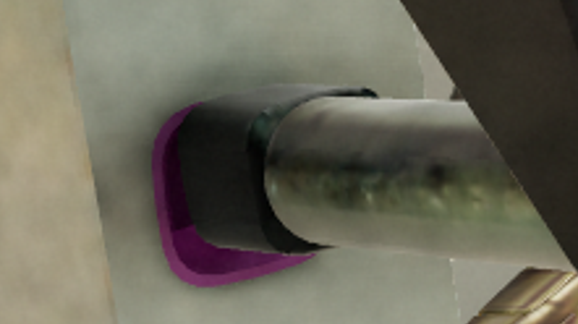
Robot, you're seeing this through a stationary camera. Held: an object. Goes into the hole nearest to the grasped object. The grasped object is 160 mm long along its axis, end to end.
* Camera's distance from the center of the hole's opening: 33.2 cm
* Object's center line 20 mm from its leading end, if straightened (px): (362, 198)
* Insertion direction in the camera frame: [-0.48, -0.10, 0.87]

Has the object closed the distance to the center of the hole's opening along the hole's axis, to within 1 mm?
Yes

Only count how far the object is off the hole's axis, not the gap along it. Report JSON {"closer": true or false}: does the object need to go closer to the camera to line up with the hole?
{"closer": false}
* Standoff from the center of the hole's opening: 0.9 mm
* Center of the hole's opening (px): (245, 185)
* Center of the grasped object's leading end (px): (249, 164)
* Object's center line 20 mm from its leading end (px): (360, 172)

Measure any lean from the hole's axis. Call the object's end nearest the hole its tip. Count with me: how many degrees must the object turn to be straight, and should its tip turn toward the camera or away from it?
2 degrees, toward the camera.

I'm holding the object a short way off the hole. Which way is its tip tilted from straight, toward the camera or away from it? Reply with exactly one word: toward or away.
away
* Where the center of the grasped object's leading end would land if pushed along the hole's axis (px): (244, 163)
